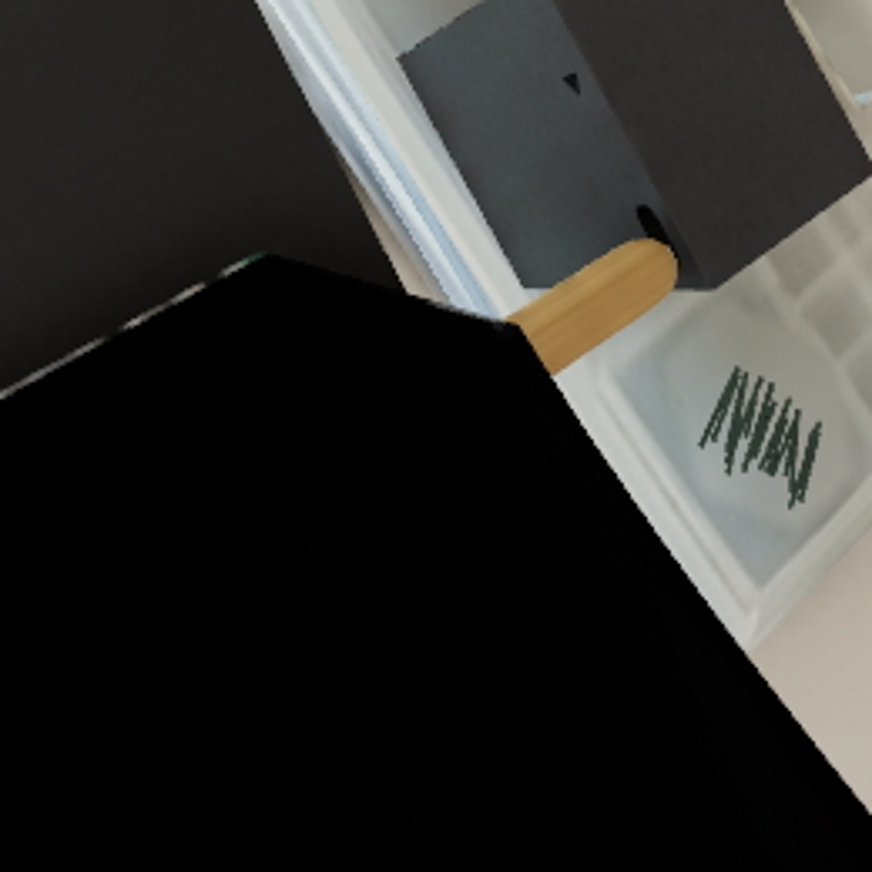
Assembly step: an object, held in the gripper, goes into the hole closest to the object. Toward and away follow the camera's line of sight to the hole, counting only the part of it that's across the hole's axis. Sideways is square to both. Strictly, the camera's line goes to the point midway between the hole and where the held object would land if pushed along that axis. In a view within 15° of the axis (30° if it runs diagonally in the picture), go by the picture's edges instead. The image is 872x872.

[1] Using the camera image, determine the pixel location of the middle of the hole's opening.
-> (658, 237)

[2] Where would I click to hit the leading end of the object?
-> (669, 255)

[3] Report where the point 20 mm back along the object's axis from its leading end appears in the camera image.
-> (566, 322)

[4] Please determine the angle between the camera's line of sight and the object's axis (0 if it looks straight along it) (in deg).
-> 60 degrees

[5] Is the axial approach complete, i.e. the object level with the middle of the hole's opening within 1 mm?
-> no

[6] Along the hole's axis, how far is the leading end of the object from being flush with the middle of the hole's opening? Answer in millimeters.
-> 3.1 mm

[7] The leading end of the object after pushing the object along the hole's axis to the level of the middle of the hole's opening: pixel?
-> (684, 244)

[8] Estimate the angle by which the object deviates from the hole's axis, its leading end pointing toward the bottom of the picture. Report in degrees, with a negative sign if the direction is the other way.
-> 1

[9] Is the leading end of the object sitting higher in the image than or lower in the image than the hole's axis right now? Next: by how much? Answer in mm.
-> lower, 3.1 mm

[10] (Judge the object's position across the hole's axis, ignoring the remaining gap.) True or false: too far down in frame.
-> True

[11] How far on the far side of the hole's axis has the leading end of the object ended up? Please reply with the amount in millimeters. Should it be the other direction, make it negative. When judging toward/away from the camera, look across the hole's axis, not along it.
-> -5.2

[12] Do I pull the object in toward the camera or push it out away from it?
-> Push it out away from the camera, 5.2 mm.
